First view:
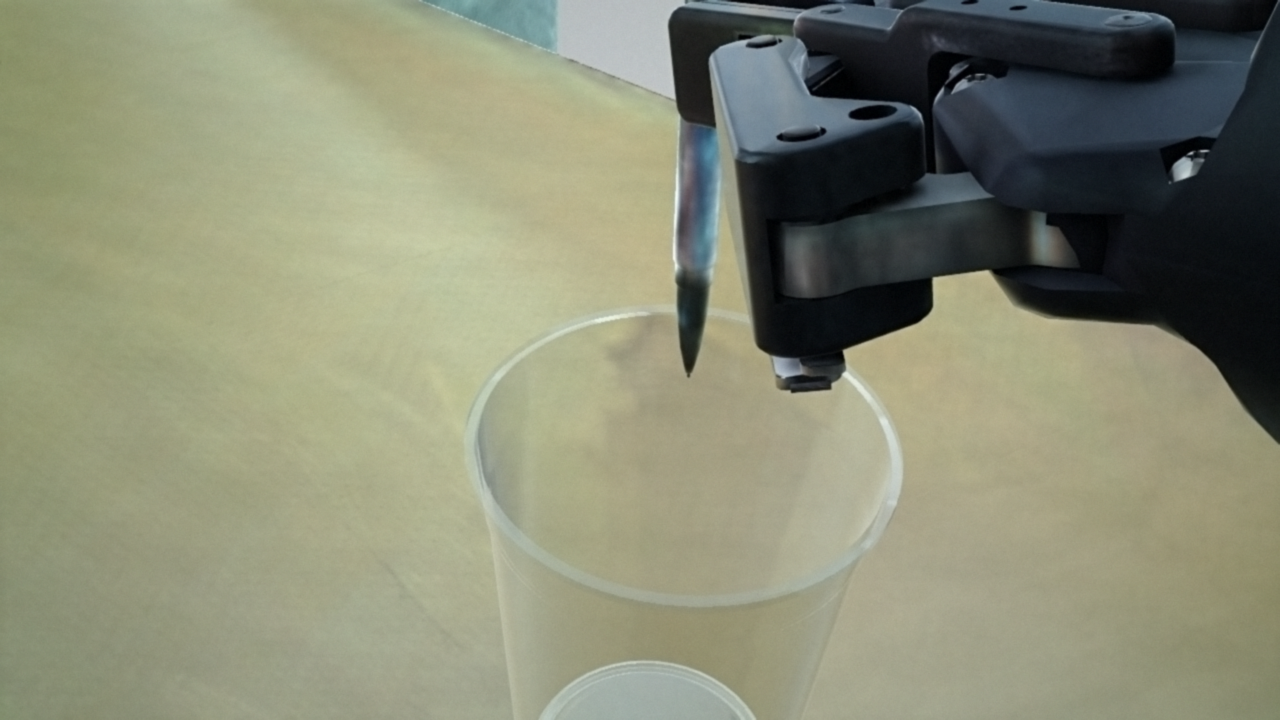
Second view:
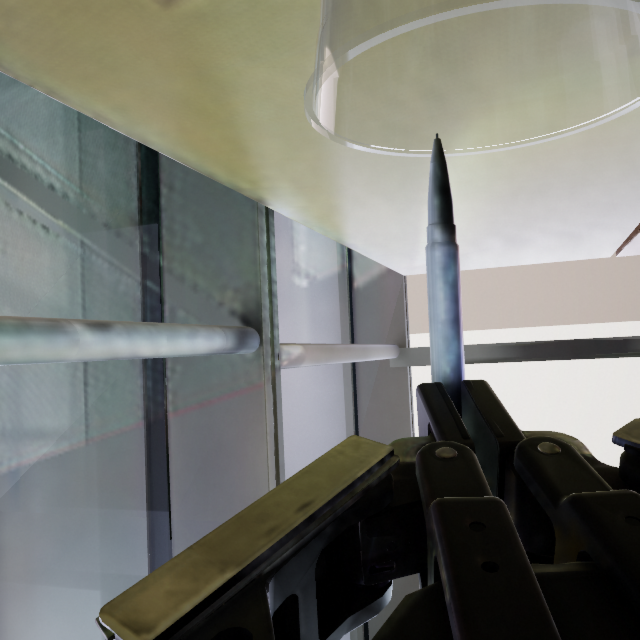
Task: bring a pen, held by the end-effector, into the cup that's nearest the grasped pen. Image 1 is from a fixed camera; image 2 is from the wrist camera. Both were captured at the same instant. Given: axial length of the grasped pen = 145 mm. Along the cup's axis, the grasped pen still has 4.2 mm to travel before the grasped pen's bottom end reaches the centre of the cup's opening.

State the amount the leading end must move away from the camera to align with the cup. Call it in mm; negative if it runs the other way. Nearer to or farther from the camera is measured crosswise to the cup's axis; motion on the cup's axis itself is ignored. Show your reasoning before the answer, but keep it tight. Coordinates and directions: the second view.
The second view: leading end at [436, 133], cup at [484, 99]
The first view: leading end at [688, 376], cup at [684, 439]
Let g be the gap along the axis, d the offset away from the second view's camera, and s the offset to the right in the second view
s ≈ -12.5 mm
In the second view it looks 6.9 mm out along the axis: 0.93 g + 0.36 d + 0.01 s = 6.9
In the first view it looks -0.5 mm across the axis (right is positive): -0.84 d - 0.55 s = -0.5
Solving: g = 4.2 mm, d = 8.8 mm
Answer: -8.8

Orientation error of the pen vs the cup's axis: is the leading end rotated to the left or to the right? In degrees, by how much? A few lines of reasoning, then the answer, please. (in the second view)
Leading end at [436, 133]
50 mm back along its center line: [444, 318]
If it were straight, that would be at [448, 318]
The difference has a component of 3.8 px to the left
At about 3.81 px/mm, that's 3.8 / 3.81 = 1.0 mm
Its back end leans asin(1.0 / 50) = 1° that way, so its leading end points to the right
Answer: 1° right

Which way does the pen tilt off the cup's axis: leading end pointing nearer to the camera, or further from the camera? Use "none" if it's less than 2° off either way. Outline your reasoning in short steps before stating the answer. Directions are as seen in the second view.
If it were straight, the pen would be seen about 71° from end-on
It's seen about 74° from end-on
Its back end leans 74 - 71 = 3° further from the camera, so its leading end points nearer to the camera
Answer: nearer

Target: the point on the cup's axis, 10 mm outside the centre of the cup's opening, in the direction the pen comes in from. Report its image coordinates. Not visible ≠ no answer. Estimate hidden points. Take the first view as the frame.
[688, 404]

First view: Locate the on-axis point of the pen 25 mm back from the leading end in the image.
[694, 280]

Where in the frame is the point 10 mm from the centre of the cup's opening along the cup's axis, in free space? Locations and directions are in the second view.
[486, 138]

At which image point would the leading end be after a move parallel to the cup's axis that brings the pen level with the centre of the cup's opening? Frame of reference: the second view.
[435, 118]

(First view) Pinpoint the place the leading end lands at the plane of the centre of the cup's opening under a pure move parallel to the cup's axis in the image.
[687, 391]

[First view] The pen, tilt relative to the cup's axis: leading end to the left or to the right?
right

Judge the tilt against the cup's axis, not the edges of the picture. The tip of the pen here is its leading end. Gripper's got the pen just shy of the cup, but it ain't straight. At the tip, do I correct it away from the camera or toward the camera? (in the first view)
Away
